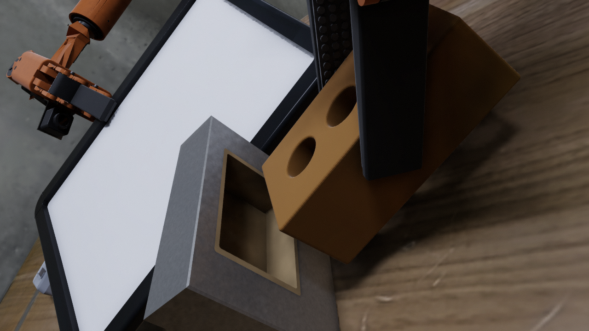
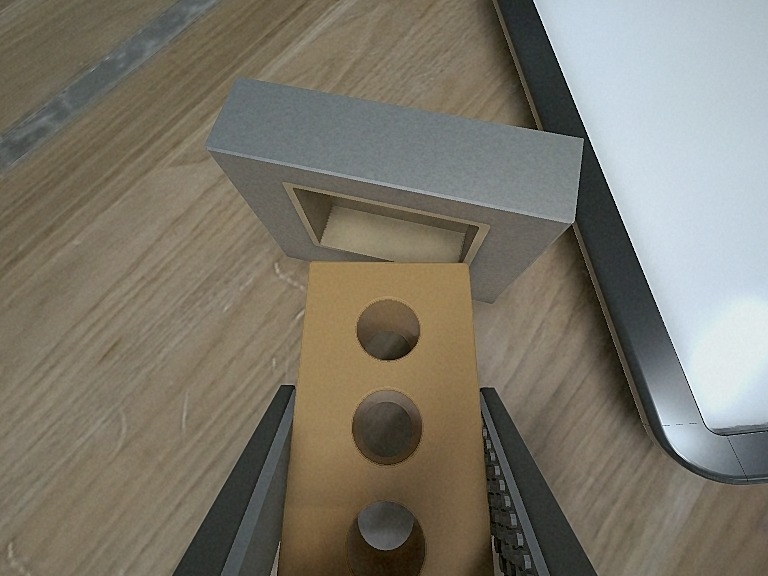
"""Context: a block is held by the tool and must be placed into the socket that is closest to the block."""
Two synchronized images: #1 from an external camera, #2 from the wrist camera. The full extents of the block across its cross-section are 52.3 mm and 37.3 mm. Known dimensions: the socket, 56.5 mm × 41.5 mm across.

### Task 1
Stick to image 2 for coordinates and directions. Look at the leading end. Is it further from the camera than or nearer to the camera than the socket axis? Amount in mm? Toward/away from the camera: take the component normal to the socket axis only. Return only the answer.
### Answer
14 mm further
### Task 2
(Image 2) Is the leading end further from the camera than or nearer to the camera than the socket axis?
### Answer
further
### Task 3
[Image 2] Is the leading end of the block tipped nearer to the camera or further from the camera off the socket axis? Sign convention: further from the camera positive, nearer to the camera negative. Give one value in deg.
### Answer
7
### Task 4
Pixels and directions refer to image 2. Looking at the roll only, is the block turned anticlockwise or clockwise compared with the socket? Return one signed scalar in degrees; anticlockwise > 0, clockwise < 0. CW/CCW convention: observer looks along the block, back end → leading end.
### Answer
-1
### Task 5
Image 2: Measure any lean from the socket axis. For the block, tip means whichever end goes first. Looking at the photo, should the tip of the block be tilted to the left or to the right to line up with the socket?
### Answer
To the right.
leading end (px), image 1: [301, 213]
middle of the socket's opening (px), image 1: [260, 217]
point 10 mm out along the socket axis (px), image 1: [275, 205]
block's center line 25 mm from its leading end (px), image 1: [335, 172]
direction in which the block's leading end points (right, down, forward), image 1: [-0.60, 0.75, 0.29]
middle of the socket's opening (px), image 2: [385, 237]
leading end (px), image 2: [388, 283]
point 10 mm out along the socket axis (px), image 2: [377, 263]
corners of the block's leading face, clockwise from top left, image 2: [309, 259], [469, 261], [450, 301], [326, 300]
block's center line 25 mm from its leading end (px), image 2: [387, 349]
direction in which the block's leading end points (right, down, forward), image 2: [0.02, -0.92, 0.38]
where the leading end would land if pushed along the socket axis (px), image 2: [395, 256]
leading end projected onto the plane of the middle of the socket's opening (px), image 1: [284, 225]
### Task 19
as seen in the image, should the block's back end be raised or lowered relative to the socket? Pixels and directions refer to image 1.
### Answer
it should be lowered.
